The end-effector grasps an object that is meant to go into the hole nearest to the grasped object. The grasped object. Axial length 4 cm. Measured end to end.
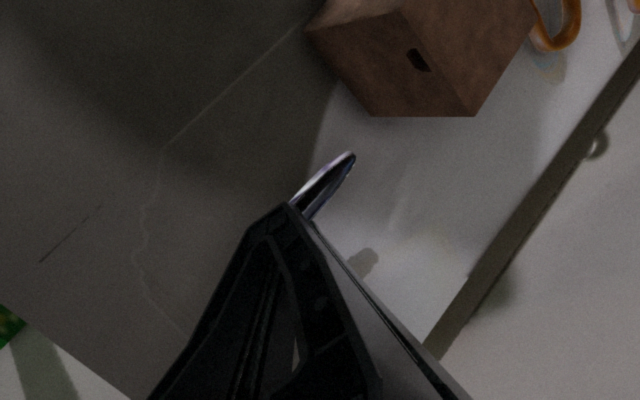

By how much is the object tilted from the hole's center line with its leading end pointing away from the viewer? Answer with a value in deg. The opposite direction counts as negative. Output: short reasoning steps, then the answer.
Leading end at [351, 152]
10 mm back along its center line: [324, 181]
If it were straight, that would be at [329, 183]
The difference has a component of 2.5 px away from the viewer
At about 1.19 px/mm, that's 2.5 / 1.19 = 2.1 mm
Its tail end leans asin(2.1 / 10) = 12° that way, so its leading end points toward the viewer
Answer: -12
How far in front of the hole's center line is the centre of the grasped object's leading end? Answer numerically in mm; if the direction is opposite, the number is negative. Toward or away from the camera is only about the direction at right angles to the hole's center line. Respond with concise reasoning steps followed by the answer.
Leading end at [351, 152], hole at [417, 61]
Gap along the axis ≈ 33.6 mm
Pushed straight in, it lands at [419, 57]
Its miss has a component of 4.1 px toward the viewer
Scale that way ≈ 2.09 px/mm
Offset = 4.1 / 2.09 = 2.0 mm
Answer: 2.0
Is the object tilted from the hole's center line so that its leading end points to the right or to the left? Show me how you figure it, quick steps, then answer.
Leading end at [351, 152]
10 mm back along its center line: [324, 181]
If it were straight, that would be at [329, 183]
The difference has a component of 4.7 px to the left
At about 4.0 px/mm, that's 4.7 / 4.0 = 1.2 mm
Its tail end leans asin(1.2 / 10) = 7° that way, so its leading end points to the right
Answer: Right
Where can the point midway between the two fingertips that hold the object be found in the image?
[283, 229]
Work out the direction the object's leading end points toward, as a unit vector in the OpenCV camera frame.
[0.67, -0.74, 0.06]
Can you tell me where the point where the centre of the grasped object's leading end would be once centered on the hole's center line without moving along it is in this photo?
[350, 155]
